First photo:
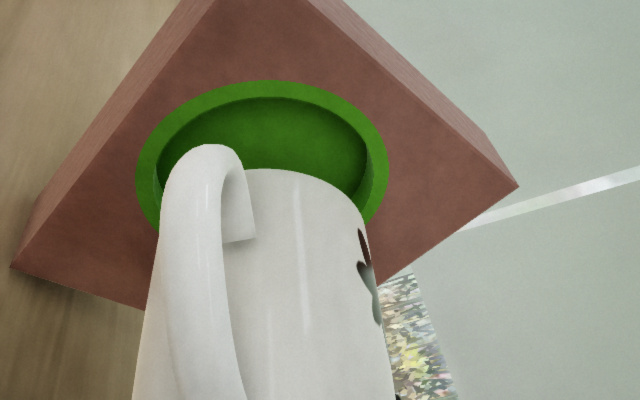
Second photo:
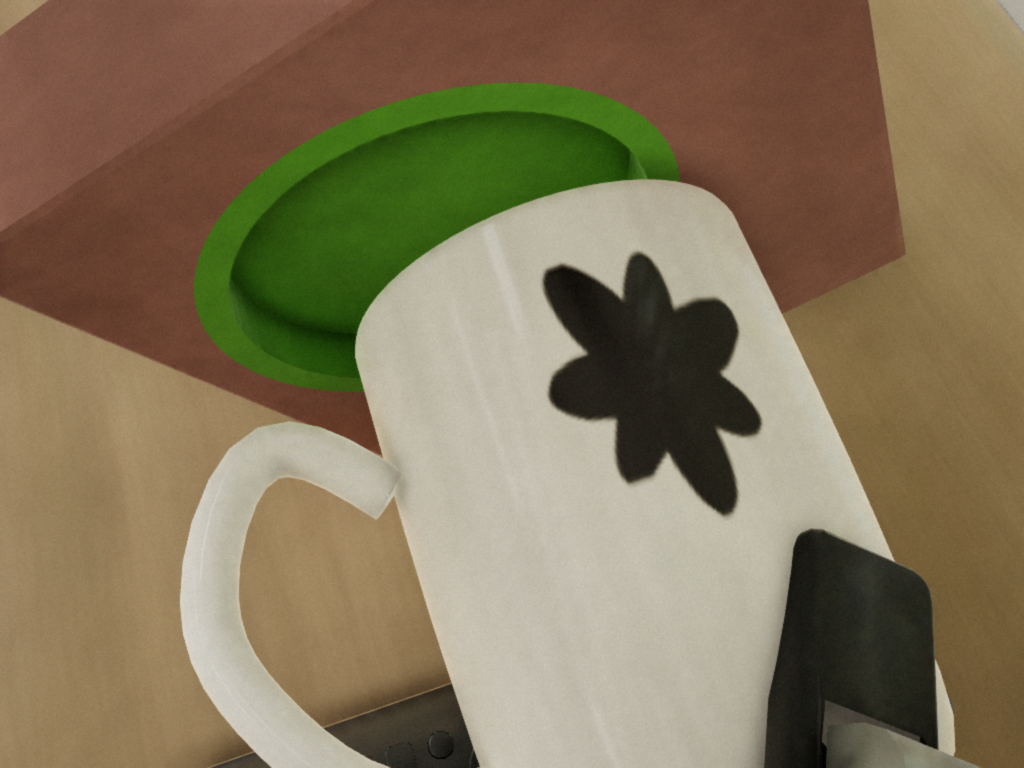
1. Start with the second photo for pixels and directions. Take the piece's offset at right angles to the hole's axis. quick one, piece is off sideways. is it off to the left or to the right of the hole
to the right

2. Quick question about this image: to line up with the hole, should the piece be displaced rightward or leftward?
It should be displaced leftward.

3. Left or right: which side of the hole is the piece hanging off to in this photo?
right

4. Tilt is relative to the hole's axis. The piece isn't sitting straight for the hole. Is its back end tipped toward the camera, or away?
Away

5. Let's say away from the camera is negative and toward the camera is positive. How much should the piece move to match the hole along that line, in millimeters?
+11.3 mm
